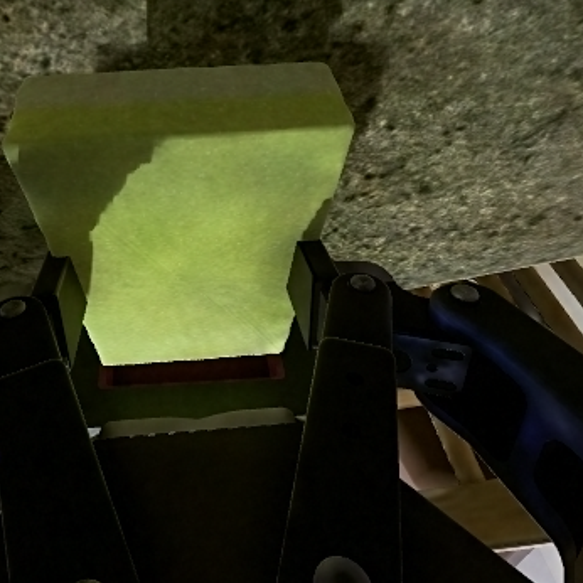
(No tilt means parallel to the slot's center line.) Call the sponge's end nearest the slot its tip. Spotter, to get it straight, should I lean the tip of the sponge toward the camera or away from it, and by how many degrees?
Toward the camera, 8.3°
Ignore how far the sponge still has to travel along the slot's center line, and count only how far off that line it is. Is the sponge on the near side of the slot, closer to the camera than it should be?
Yes
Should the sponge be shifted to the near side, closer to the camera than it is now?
No
